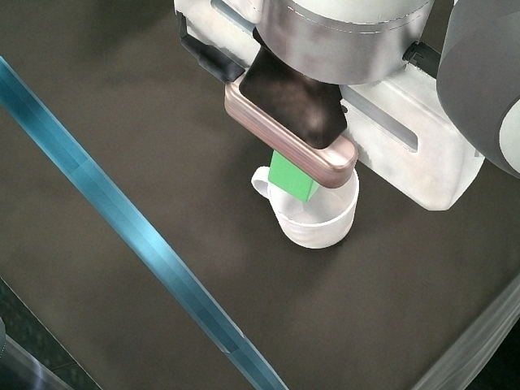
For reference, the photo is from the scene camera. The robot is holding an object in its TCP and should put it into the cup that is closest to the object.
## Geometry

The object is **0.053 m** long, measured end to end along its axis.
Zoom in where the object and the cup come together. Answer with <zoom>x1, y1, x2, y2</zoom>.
<zoom>200, 140, 400, 340</zoom>
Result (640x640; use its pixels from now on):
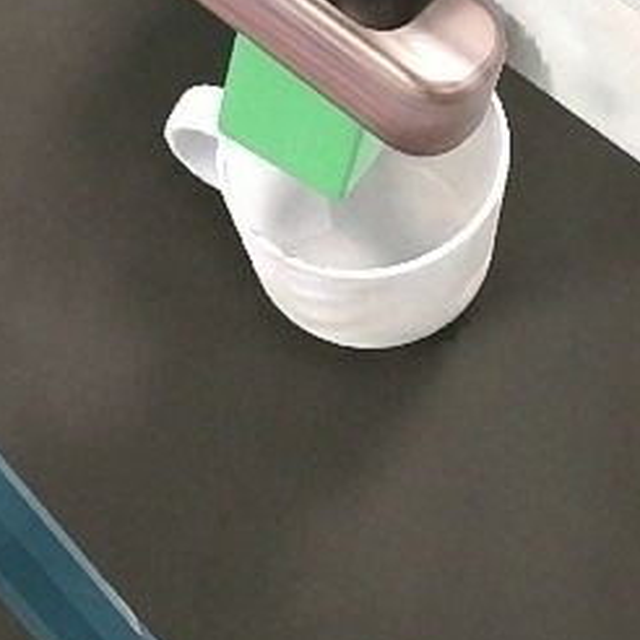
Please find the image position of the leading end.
(314, 120)
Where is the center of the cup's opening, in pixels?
(361, 147)
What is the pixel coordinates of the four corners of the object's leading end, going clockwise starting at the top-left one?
(290, 36), (414, 110), (338, 207), (211, 130)
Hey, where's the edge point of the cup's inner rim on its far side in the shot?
(345, 29)
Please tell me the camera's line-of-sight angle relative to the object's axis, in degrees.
37 deg
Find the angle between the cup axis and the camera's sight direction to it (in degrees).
28 deg
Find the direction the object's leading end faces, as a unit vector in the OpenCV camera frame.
[-0.12, 0.56, 0.82]
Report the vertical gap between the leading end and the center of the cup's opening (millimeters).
14 mm
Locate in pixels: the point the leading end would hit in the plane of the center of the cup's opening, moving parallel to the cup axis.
(318, 150)
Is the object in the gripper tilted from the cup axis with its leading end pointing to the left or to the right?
left
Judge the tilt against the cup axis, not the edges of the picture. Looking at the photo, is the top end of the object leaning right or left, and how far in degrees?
Right, 14°
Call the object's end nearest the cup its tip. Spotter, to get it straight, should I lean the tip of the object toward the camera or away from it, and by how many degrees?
Away from the camera, 6°
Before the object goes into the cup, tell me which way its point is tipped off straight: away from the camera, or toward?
Toward
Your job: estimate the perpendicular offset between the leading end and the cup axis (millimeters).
9 mm
